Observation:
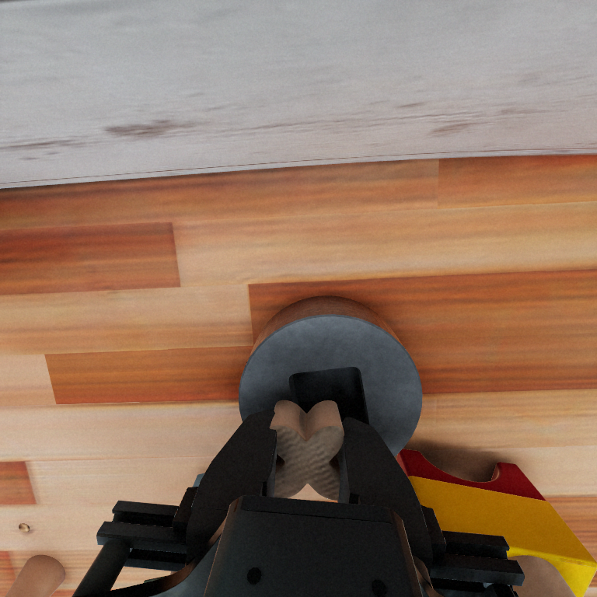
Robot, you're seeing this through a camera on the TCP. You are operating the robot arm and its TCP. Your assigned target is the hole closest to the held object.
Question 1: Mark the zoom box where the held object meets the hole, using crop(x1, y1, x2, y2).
crop(190, 330, 420, 560)
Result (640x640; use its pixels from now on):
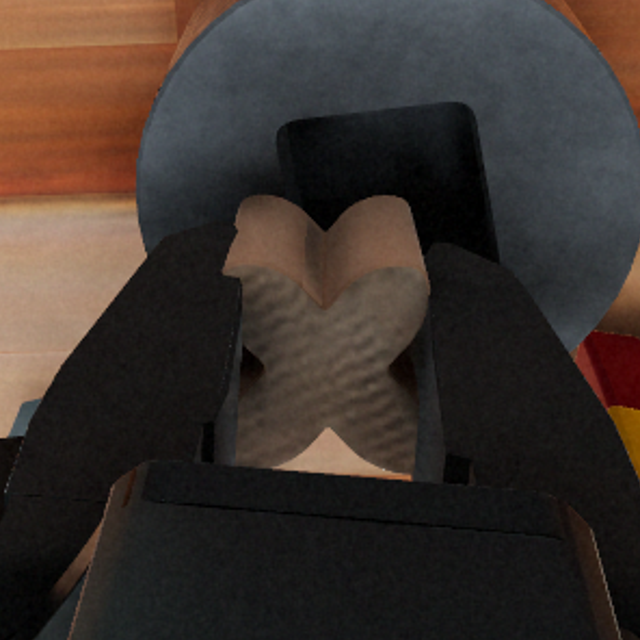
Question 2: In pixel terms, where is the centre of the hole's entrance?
(389, 203)
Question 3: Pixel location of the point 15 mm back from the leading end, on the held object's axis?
(328, 331)
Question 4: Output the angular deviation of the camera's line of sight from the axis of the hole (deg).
30
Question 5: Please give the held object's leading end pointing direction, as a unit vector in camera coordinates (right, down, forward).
[0.03, -0.03, 1.00]
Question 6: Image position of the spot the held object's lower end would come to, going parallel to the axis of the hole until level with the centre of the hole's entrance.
(328, 269)
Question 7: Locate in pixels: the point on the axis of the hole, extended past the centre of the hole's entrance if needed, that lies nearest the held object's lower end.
(390, 215)
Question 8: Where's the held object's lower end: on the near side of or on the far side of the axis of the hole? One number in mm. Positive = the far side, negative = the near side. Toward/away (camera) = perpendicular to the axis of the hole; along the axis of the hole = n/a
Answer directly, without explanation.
+10
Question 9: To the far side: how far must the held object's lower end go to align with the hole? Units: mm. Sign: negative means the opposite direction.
-10
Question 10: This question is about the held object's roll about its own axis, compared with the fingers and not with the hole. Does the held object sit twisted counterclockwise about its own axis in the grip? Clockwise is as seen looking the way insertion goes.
yes
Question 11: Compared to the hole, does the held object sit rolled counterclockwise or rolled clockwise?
clockwise
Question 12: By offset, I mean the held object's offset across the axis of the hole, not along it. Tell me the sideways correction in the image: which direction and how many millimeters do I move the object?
Right, 9 mm
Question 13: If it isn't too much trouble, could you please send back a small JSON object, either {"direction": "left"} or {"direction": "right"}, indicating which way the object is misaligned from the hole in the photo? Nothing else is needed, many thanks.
{"direction": "left"}
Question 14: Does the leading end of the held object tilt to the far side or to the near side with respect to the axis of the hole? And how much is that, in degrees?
12° to the far side
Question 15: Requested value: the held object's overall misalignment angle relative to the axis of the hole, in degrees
12
